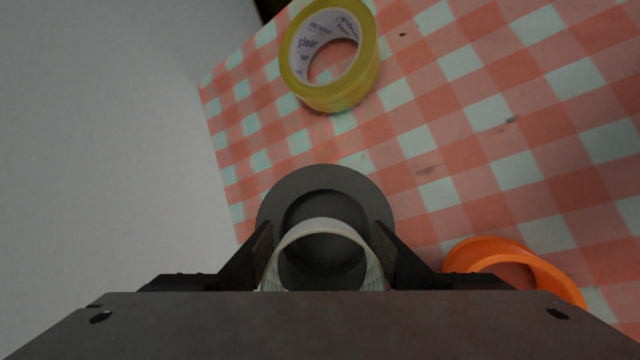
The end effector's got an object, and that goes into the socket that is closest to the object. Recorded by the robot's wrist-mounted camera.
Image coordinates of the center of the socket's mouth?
(325, 234)
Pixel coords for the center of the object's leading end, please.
(322, 265)
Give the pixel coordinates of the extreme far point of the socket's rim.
(327, 278)
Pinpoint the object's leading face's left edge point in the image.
(274, 267)
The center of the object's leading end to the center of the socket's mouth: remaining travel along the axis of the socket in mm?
Can't tell exactly from this far: about 1 to 22 mm. A closer look would help.
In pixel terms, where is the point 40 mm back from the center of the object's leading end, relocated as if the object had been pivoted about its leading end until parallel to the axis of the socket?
(323, 295)
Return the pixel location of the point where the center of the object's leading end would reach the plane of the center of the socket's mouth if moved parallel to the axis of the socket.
(321, 256)
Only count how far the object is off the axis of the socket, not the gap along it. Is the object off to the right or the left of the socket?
It's off to the left.
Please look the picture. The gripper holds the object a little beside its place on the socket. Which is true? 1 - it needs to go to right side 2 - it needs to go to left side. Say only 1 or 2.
1
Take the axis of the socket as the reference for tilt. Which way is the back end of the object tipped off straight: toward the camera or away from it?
The back end is tipped toward the camera.
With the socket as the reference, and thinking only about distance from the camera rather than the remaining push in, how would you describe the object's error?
Further from the camera than the target
